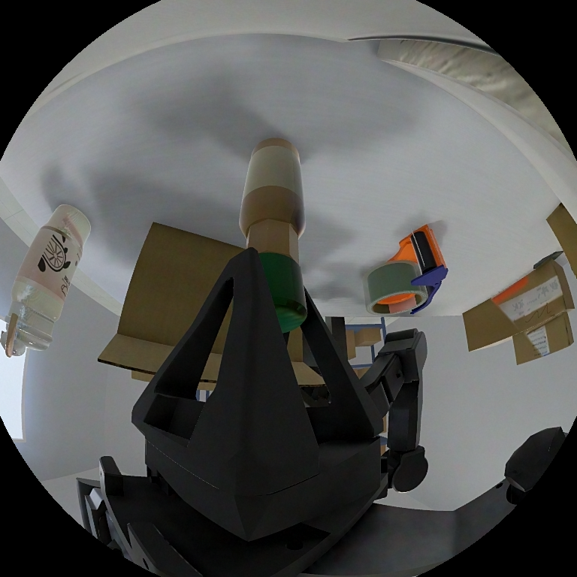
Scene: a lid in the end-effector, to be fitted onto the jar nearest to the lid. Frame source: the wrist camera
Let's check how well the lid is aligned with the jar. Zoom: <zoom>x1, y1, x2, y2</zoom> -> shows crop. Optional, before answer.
<zoom>210, 230, 330, 350</zoom>
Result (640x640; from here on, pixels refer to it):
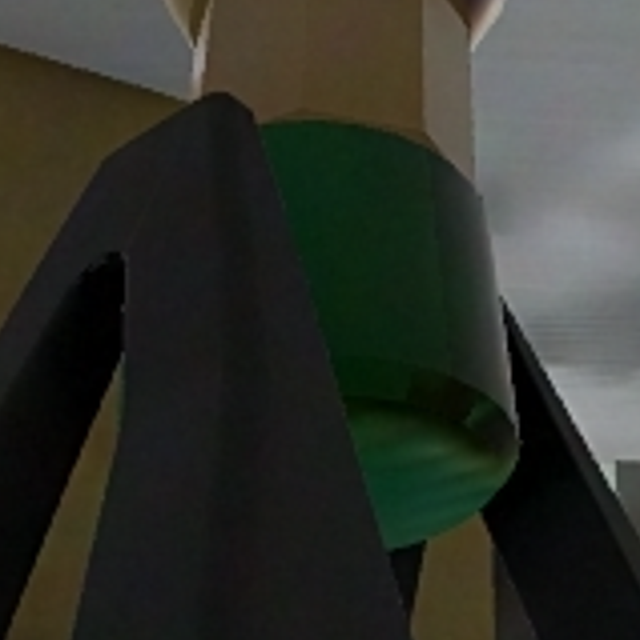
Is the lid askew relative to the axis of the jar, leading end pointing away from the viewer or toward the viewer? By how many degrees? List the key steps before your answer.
Leading end at [311, 247]
10 mm back along its center line: [313, 343]
If it were straight, that would be at [306, 352]
The difference has a component of 7.3 px toward the viewer
At about 4.98 px/mm, that's 7.3 / 4.98 = 1.5 mm
Its tail end leans asin(1.5 / 10) = 9° that way, so its leading end points away from the viewer
So: 9° away
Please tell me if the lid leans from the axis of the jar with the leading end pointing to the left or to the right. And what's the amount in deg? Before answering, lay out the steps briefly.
Leading end at [311, 247]
10 mm back along its center line: [313, 343]
If it were straight, that would be at [306, 352]
The difference has a component of 6.6 px to the right
At about 12.18 px/mm, that's 6.6 / 12.18 = 0.5 mm
Its tail end leans asin(0.5 / 10) = 3° that way, so its leading end points to the left
So: 3° left
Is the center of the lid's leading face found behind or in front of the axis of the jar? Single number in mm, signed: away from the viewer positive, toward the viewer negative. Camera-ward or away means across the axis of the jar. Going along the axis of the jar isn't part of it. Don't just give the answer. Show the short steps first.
Leading end at [311, 247], jar at [322, 199]
Gap along the axis ≈ 5.1 mm
Pushed straight on, it lands at [313, 197]
Its miss has a component of 1.9 px toward the viewer
Scale that way ≈ 5.88 px/mm
Offset = 1.9 / 5.88 = 0.3 mm
So: -0.3
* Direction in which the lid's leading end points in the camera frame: [-0.07, -0.82, 0.56]
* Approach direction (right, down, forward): [0.00, -0.90, 0.44]
